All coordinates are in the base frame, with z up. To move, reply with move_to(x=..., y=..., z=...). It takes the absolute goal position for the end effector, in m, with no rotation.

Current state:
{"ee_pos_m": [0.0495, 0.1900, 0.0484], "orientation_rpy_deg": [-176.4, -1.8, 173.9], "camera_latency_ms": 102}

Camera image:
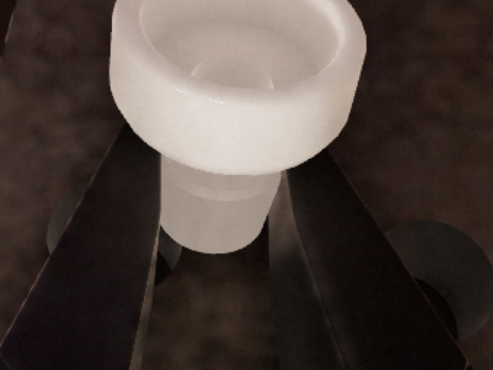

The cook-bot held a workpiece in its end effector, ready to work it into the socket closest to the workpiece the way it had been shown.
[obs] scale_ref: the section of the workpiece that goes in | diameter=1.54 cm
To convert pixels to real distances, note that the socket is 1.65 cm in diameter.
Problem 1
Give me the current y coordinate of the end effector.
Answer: 0.1900 m
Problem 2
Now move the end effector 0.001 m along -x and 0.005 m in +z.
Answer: move_to(x=0.0485, y=0.1900, z=0.0534)
